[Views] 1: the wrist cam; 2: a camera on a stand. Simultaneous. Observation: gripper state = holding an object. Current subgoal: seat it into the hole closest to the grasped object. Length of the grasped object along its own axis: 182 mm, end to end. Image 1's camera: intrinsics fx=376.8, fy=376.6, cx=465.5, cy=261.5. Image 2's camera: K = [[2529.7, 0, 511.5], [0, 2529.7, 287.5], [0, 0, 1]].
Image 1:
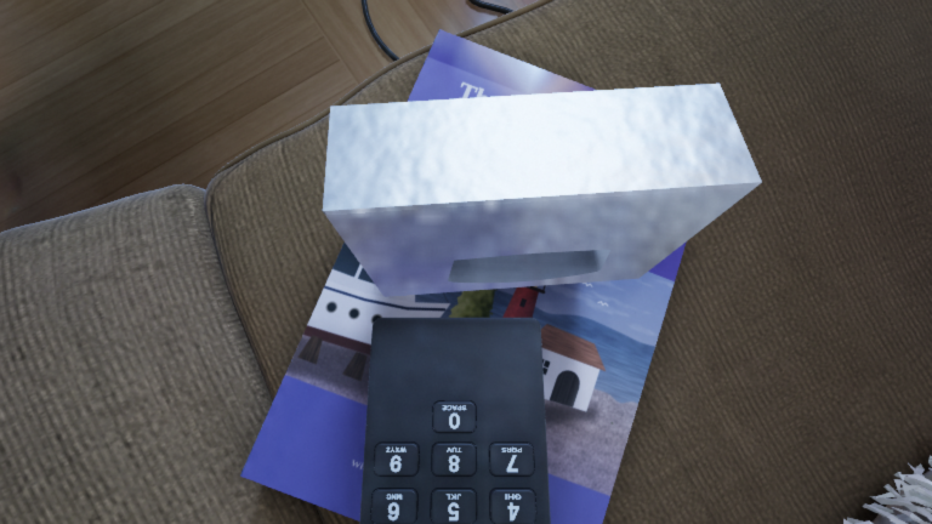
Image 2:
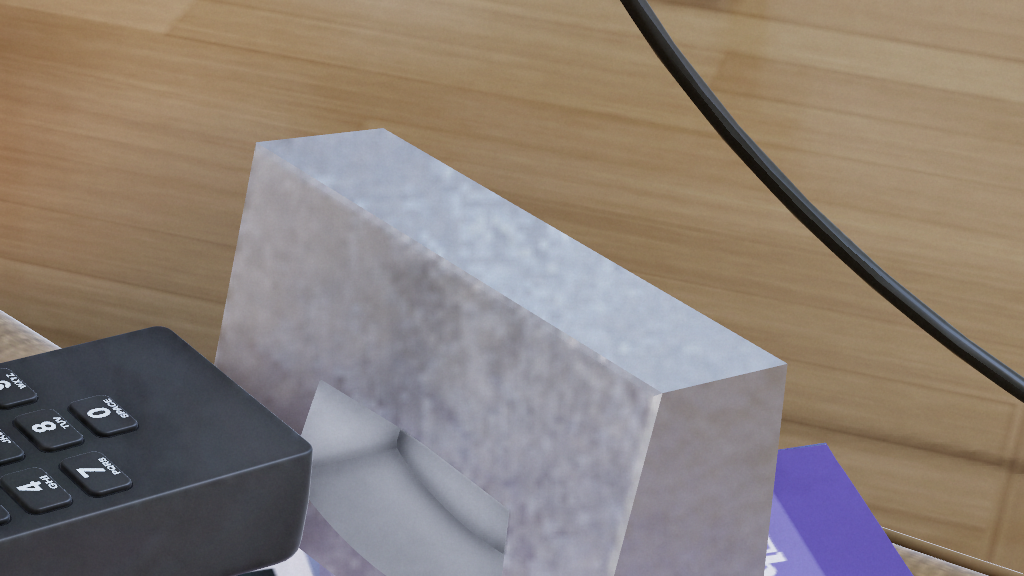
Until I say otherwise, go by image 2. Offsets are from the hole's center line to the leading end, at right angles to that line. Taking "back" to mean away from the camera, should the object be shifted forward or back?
forward
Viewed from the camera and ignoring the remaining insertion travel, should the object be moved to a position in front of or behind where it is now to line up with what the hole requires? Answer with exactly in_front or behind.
in_front
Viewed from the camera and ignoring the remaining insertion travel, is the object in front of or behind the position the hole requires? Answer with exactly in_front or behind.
behind
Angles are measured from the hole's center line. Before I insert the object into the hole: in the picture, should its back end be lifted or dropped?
Lifted
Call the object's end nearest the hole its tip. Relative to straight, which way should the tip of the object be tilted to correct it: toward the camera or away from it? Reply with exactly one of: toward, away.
away
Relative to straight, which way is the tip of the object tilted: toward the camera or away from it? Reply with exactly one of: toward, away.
toward
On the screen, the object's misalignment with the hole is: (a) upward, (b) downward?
(a) upward
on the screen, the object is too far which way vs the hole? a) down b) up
b
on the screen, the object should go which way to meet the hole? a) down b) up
a
